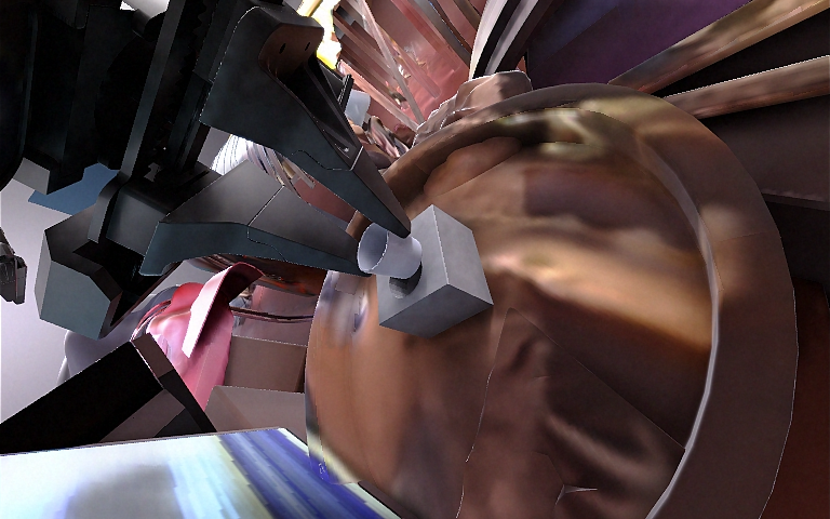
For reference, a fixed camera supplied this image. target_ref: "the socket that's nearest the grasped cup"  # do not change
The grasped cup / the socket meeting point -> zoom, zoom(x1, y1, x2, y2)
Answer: zoom(360, 180, 500, 320)
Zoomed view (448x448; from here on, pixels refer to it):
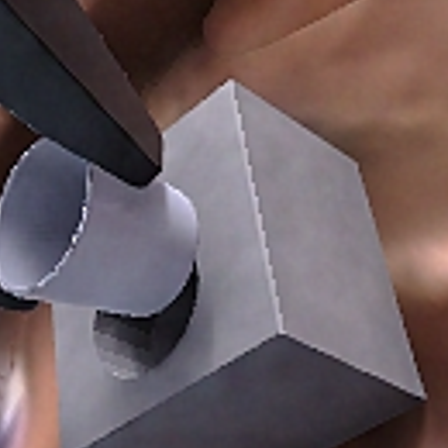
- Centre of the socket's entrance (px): [143, 304]
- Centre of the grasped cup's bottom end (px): [155, 253]
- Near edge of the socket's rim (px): [188, 326]
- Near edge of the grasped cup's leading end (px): [194, 269]
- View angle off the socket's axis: 52.5 degrees
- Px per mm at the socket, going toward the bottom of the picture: 7.0
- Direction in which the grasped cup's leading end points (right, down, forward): [0.74, 0.26, 0.61]
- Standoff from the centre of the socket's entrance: 5.2 mm
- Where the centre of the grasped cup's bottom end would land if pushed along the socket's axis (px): [182, 266]
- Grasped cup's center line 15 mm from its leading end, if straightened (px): [71, 212]
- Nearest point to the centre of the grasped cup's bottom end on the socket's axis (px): [116, 292]

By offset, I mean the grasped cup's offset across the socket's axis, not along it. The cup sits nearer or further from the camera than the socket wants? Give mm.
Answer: Nearer, 4.4 mm.

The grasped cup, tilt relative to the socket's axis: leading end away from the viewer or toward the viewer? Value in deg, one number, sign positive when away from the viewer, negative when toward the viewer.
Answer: -0.3

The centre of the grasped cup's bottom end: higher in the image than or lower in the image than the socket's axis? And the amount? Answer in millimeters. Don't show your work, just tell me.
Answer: Higher, 7.2 mm

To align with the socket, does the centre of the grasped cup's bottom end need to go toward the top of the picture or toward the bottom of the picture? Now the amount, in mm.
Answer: Down, 7.2 mm
